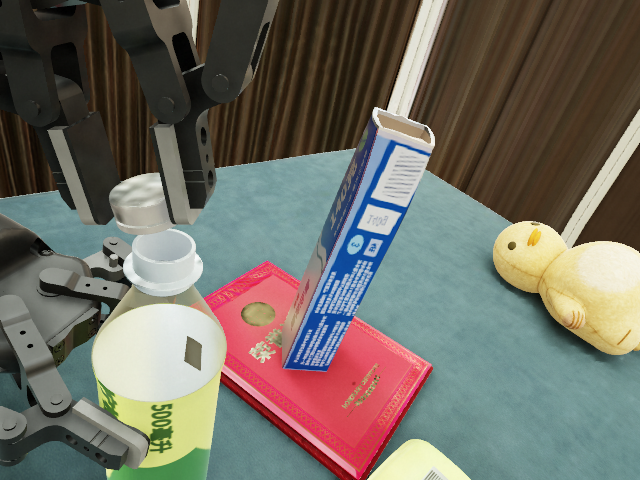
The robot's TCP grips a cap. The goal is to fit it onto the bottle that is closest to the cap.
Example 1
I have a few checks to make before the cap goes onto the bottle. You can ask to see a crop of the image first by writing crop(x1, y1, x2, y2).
crop(80, 140, 230, 290)
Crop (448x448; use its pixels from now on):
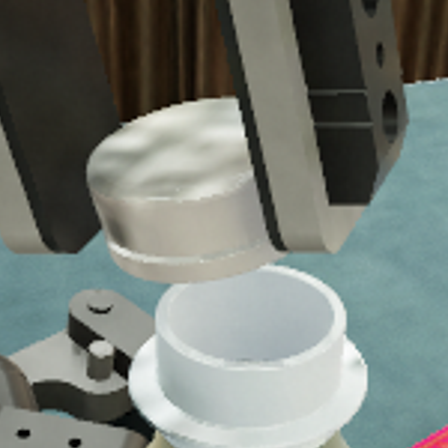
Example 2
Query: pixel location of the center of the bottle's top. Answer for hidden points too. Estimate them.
[252, 312]
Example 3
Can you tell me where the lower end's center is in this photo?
[220, 224]
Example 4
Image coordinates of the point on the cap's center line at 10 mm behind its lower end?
[200, 158]
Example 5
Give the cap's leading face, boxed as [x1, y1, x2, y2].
[110, 171, 328, 284]
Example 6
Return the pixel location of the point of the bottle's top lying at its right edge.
[346, 313]
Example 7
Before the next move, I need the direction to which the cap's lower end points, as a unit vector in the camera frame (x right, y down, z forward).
[0.05, 0.81, 0.58]
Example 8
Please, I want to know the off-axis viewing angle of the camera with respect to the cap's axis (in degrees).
61.1 degrees
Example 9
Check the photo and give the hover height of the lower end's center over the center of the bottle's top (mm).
12.6 mm
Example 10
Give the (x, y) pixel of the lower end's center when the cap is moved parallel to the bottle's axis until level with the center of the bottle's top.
[219, 300]
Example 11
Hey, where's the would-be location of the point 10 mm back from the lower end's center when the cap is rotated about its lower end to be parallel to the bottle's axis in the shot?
[221, 159]
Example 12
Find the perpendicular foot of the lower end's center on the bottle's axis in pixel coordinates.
[255, 236]
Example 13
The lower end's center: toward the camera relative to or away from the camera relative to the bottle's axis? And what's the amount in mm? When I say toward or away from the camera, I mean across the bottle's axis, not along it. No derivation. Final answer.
Away, 2.5 mm
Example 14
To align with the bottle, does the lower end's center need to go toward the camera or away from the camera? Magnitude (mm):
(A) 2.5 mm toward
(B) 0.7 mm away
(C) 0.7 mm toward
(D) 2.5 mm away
A
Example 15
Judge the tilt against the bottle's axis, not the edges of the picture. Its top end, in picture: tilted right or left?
left
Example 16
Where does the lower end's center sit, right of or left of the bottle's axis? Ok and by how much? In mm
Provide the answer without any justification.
Left, 4.3 mm
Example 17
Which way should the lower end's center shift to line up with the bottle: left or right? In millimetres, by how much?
Right, 4.3 mm
